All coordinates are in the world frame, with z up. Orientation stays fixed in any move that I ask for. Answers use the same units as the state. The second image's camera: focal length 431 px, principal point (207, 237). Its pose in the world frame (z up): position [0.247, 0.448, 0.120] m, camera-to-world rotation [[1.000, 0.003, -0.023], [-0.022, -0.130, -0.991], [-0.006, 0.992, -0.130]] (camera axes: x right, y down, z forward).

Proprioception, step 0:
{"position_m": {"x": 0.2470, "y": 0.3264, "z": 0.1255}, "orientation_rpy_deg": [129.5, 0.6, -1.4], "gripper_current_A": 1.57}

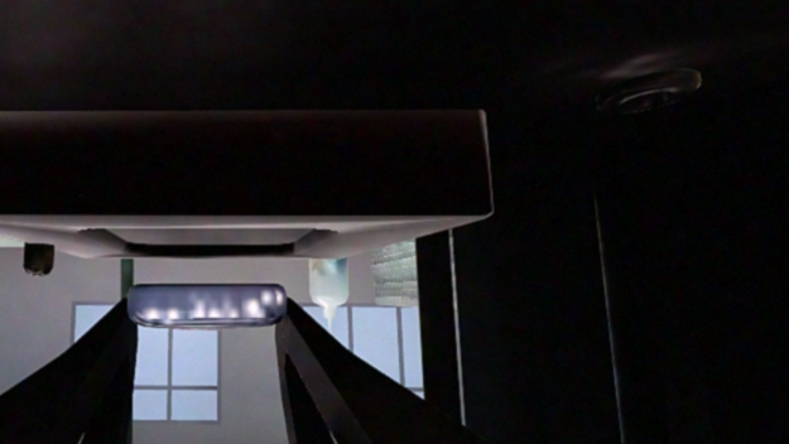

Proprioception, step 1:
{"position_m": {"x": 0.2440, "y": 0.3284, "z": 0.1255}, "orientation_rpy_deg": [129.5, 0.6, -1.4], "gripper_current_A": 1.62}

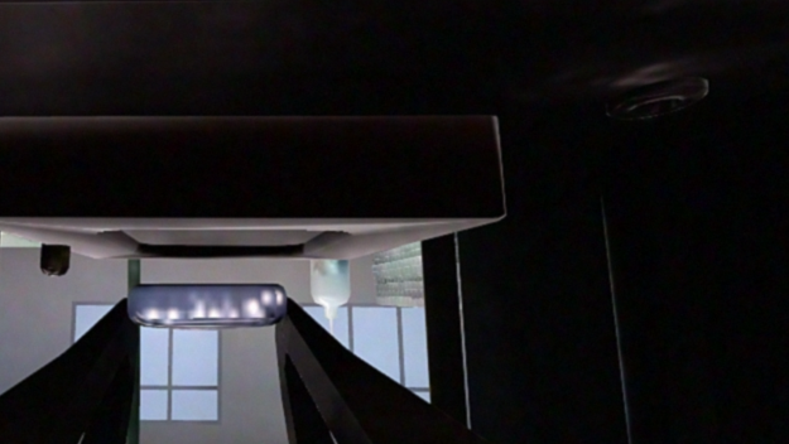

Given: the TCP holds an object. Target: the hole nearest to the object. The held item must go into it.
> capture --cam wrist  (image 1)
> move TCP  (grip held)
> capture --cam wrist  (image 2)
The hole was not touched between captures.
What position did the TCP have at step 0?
{"x": 0.2470, "y": 0.3264, "z": 0.1255}
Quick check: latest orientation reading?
[129.5, 0.6, -1.4]
